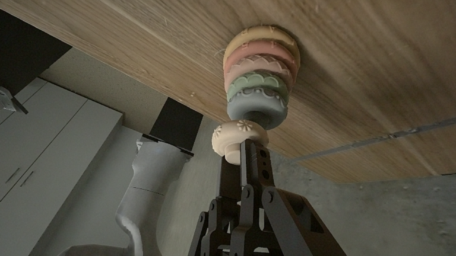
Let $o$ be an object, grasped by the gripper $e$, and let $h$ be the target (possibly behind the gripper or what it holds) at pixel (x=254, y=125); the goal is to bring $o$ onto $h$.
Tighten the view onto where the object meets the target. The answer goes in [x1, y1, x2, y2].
[180, 80, 280, 180]
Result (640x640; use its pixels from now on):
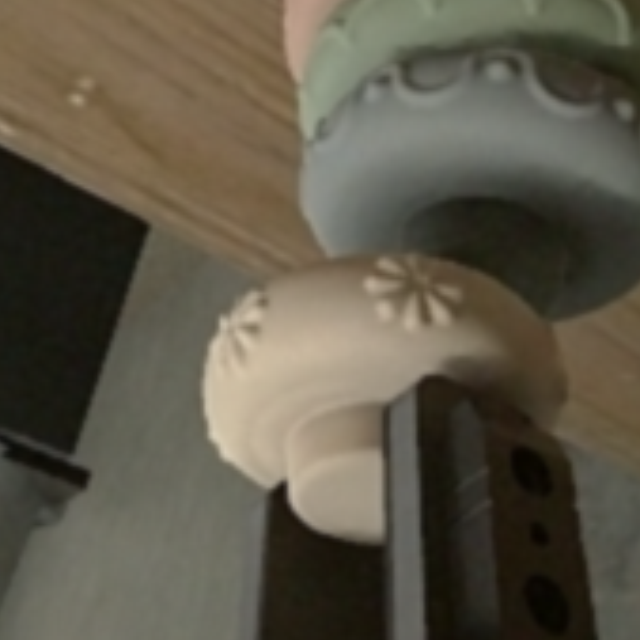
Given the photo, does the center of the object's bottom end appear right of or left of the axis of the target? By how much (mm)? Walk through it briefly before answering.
Leading end at (381, 348), target at (476, 293)
Gap along the axis ≈ 12.1 mm
Pushed straight on, it lands at (392, 282)
Its miss has a component of 84.3 px left
Scale that way ≈ 6.41 px/mm
Offset = 84.3 / 6.41 = 13.2 mm
Final answer: Left, 13.2 mm
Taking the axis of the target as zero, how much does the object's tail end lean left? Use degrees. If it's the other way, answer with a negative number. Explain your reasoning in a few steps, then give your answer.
Leading end at (381, 348)
20 mm back along its center line: (381, 463)
If it were straight, that would be at (359, 468)
The difference has a component of 21.2 px right
At about 7.12 px/mm, that's 21.2 / 7.12 = 3.0 mm
Its tail end leans asin(3.0 / 20) = 9° that way, so its leading end points left
Final answer: -9
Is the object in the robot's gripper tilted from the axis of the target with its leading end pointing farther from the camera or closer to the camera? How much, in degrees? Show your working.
If it were straight, the object would be seen about 60° from end-on
It's seen about 54° from end-on
Its tail end leans 60 - 54 = 6° closer to the camera, so its leading end points farther from the camera
Final answer: Farther, 6°
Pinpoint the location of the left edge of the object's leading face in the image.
(227, 343)
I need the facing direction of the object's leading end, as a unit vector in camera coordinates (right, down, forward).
[0.04, -0.78, 0.62]
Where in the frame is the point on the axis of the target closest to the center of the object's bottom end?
(467, 359)
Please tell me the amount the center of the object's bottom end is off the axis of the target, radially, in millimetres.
13.2 mm
